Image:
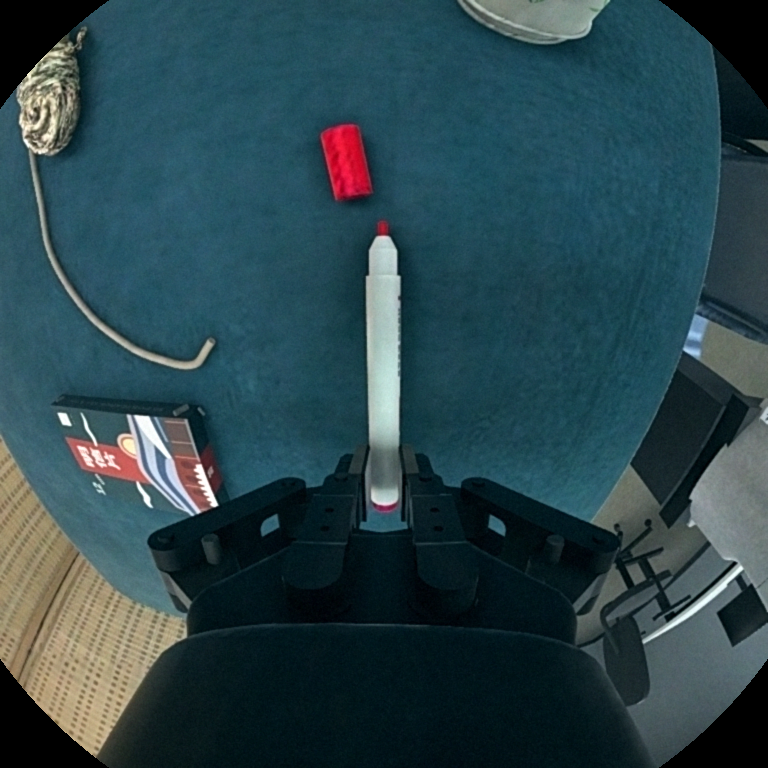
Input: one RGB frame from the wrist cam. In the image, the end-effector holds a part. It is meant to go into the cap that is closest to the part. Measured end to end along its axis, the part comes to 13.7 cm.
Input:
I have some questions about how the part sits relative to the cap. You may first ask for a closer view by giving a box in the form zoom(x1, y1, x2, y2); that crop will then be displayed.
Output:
zoom(300, 160, 450, 310)
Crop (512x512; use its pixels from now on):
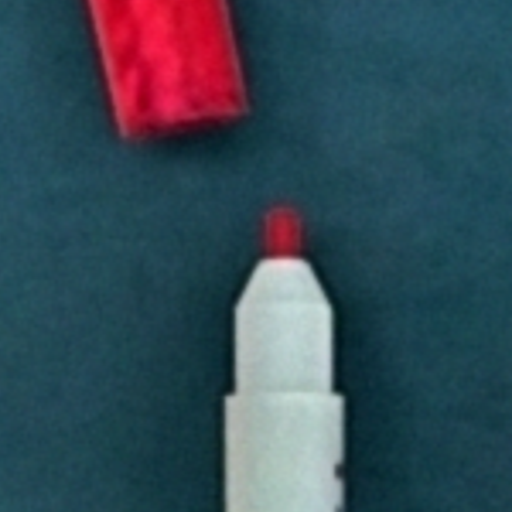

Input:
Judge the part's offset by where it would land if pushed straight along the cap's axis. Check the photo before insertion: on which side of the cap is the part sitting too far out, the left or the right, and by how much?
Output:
The right, 9.5 mm

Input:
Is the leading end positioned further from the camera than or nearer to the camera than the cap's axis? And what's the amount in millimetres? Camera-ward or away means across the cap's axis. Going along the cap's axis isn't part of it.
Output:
Hard to tell from this view: probably between 13.0 mm nearer and 10.0 mm further. I'd look again from closer, or from another side.

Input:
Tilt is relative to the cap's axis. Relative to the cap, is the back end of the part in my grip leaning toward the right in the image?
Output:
No

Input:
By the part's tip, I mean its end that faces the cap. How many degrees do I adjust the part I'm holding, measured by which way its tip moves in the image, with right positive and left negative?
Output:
-11°

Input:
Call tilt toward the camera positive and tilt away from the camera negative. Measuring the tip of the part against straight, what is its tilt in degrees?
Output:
-15°

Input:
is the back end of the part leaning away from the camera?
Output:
no

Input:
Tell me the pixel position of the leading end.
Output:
[282, 209]

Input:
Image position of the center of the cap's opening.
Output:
[185, 126]

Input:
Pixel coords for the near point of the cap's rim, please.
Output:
[183, 122]

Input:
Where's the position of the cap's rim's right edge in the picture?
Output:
[240, 114]

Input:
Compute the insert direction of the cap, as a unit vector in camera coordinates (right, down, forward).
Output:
[-0.19, -0.85, -0.49]

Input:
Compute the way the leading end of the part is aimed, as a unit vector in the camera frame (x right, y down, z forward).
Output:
[-0.01, -0.97, -0.26]

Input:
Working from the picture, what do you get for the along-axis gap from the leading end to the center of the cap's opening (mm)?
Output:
13.0

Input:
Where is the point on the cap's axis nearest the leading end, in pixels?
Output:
[207, 224]

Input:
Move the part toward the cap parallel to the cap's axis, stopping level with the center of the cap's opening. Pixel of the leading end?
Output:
[262, 110]
